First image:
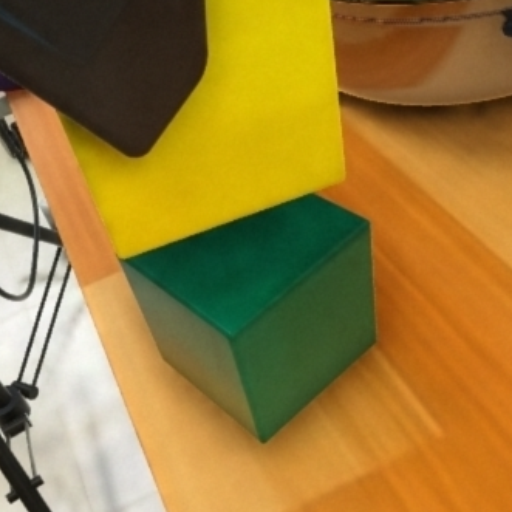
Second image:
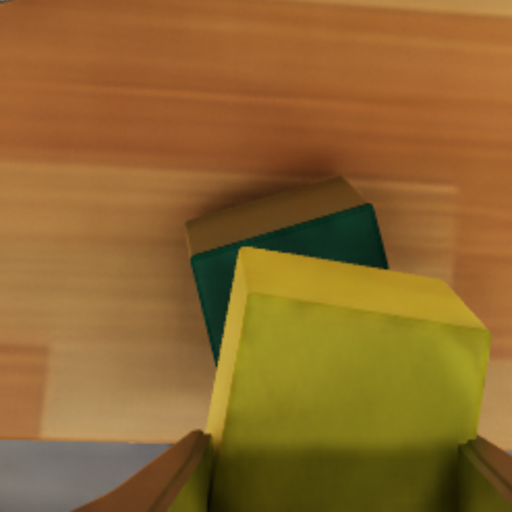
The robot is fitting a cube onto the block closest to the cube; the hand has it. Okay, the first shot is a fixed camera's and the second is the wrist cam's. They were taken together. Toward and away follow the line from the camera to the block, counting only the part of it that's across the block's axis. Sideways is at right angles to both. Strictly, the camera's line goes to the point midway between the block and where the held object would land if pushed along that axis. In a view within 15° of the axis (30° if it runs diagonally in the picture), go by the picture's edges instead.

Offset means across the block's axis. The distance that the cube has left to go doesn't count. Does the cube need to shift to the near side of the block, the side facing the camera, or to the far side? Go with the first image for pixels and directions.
far

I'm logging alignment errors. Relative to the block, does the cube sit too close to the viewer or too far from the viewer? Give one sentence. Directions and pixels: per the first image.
It sits too close to the viewer.

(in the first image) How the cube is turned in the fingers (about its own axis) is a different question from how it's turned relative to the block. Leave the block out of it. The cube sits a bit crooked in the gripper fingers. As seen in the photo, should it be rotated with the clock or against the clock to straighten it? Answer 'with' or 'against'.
against

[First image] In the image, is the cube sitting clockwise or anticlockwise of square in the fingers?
clockwise

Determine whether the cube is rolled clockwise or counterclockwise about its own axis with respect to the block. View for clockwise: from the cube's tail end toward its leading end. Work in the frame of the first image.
clockwise

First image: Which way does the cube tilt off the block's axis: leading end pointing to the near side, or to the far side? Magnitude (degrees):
near side, 2°
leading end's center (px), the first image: (204, 164)
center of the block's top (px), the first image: (237, 234)
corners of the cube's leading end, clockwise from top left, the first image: (89, 150), (271, 86), (348, 182), (120, 263)
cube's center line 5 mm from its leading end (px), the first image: (195, 132)
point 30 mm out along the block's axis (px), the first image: (189, 50)
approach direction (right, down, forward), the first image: [0.22, 0.65, 0.73]
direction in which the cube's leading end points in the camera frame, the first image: [0.22, 0.68, 0.70]
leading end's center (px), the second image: (324, 370)
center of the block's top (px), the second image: (305, 324)
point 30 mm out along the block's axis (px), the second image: (335, 390)
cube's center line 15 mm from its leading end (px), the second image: (336, 405)
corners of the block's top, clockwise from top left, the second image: (188, 254), (375, 202), (421, 392), (233, 451)
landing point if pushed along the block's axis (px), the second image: (310, 339)
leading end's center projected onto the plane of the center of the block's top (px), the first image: (226, 243)

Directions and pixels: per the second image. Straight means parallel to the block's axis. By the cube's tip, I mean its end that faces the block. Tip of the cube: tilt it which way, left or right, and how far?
2° to the left

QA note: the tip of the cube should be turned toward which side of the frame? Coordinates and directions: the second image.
Left
